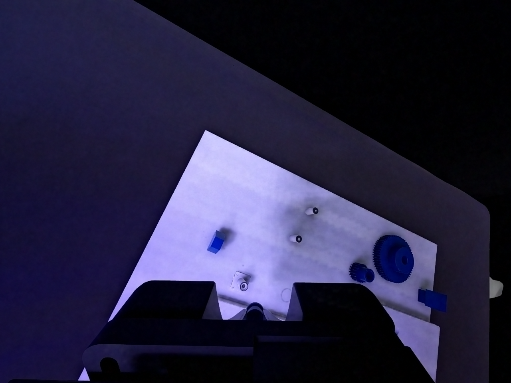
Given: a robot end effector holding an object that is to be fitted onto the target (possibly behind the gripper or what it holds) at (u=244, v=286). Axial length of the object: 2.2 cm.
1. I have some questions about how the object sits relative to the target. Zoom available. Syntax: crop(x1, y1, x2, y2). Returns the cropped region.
crop(210, 260, 310, 360)
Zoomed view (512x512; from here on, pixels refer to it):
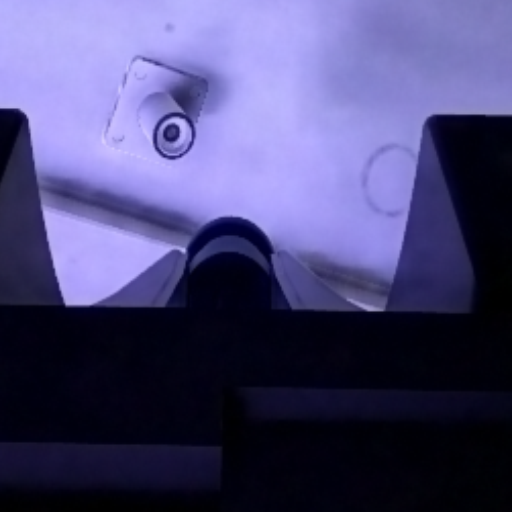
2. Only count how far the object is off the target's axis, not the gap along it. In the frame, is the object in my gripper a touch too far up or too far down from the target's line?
down
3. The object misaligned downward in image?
Yes
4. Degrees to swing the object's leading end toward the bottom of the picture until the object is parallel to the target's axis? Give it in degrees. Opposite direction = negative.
-4.1
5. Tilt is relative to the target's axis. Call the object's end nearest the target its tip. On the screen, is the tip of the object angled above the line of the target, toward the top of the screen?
No
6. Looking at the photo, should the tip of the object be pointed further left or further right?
It should be pointed further left.
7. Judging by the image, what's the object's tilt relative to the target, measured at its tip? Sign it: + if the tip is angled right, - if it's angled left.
16.5°
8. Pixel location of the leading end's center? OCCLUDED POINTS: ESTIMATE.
[230, 267]
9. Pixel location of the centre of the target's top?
[174, 136]
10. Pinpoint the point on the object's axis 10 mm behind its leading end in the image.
[230, 294]
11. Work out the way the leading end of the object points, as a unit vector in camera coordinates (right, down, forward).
[-0.01, 0.24, 0.97]
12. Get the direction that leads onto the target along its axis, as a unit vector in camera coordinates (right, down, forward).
[-0.29, 0.16, 0.94]
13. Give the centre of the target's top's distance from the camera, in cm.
20.8 cm
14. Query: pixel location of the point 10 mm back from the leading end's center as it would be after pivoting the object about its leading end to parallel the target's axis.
[250, 298]
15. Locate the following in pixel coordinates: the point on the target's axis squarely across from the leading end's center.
[229, 210]
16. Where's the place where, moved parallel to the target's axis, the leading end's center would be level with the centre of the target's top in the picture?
[174, 181]
